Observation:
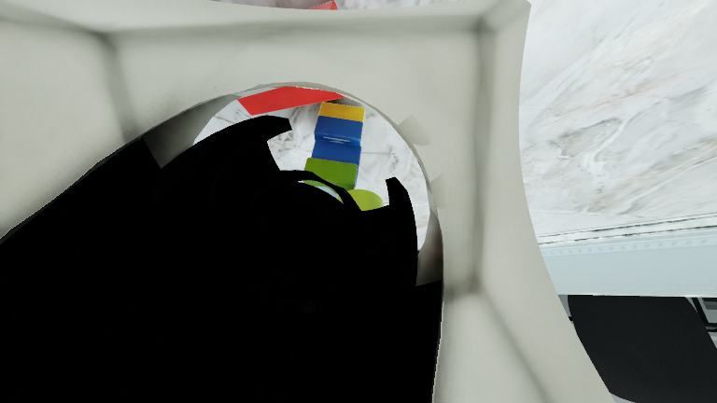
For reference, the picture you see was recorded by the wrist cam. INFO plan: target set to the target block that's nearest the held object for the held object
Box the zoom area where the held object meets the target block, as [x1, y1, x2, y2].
[250, 100, 480, 330]
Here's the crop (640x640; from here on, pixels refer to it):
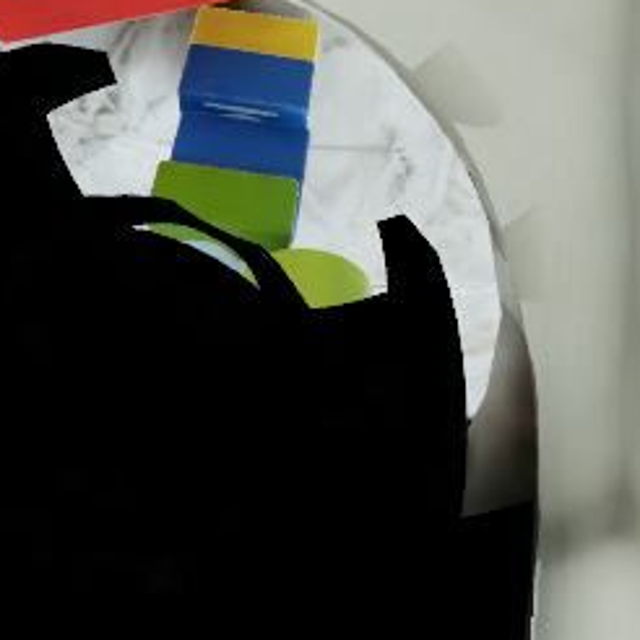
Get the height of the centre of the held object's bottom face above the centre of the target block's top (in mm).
5 mm
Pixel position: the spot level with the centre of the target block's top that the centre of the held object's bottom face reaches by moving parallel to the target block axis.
(307, 270)
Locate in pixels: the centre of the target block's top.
(220, 260)
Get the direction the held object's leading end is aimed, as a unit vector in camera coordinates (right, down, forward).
[0.03, -0.76, 0.65]
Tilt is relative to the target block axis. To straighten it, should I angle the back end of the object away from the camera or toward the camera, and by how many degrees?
Away from the camera, 15 degrees
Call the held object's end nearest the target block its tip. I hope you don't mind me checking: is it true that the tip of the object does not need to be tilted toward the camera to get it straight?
No
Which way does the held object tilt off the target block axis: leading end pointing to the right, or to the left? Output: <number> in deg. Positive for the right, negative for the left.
-3
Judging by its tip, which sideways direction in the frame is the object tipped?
Left
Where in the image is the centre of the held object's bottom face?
(304, 293)
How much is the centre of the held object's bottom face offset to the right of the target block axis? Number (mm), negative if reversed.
18
